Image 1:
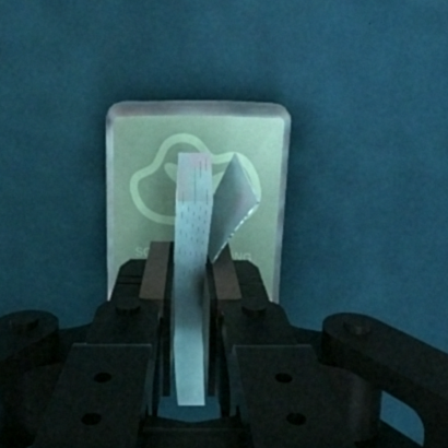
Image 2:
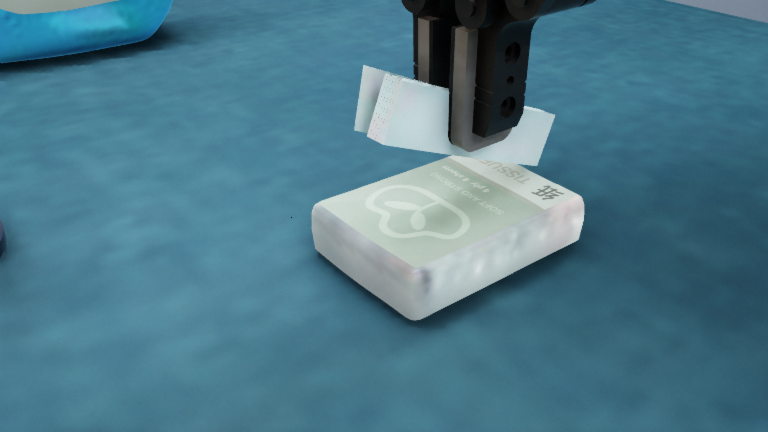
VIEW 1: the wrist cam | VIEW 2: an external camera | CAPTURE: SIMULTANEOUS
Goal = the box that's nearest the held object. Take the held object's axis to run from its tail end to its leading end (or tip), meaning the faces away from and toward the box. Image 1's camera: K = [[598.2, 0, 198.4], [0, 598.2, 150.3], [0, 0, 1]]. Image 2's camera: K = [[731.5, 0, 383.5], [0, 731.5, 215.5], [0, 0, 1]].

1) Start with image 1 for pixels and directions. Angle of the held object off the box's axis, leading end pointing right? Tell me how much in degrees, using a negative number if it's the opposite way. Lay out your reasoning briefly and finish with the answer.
Leading end at [196, 263]
10 mm back along its center line: [197, 290]
If it were straight, that would be at [197, 278]
The difference has a component of 0.2 px right
At about 3.82 px/mm, that's 0.2 / 3.82 = 0.1 mm
Its tail end leans asin(0.1 / 10) = 1° that way, so its leading end points left
=> -1
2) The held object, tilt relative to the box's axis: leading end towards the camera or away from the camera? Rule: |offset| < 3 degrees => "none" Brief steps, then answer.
If it were straight, the held object would be seen about 23° from end-on
It's seen about 45° from end-on
Its tail end leans 45 - 23 = 22° away from the camera, so its leading end points towards the camera
=> Towards
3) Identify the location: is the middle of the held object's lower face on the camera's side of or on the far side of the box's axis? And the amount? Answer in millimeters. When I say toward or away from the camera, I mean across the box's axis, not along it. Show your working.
Image 1: leading end at [196, 263], box at [196, 236]
Image 2: leading end at [457, 151], box at [450, 196]
Let g be the gap along the axis, d the offset away from image 1's camera, and s the offset to the right in image 1
s ≈ 0.2 mm
In image 1 it looks 7.5 mm out along the axis: 0.34 g + 0.94 d = 7.5
In image 2 it looks 14.5 mm out along the axis: 0.88 g + 0.34 d + 0.33 s = 14.5
Solving: g = 15.5 mm, d = 2.4 mm
=> 2.4 mm to the far side
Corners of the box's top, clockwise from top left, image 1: [111, 113], [284, 116], [273, 348], [113, 346]
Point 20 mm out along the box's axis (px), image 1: [196, 262]
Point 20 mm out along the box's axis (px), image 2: [453, 141]
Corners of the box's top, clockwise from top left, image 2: [315, 201], [477, 143], [582, 191], [414, 268]
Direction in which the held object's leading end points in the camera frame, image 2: [-0.28, 0.93, 0.25]
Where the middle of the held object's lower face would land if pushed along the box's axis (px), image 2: [455, 194]
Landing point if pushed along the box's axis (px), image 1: [196, 243]
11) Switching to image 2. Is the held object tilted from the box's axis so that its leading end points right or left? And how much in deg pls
15 degrees left
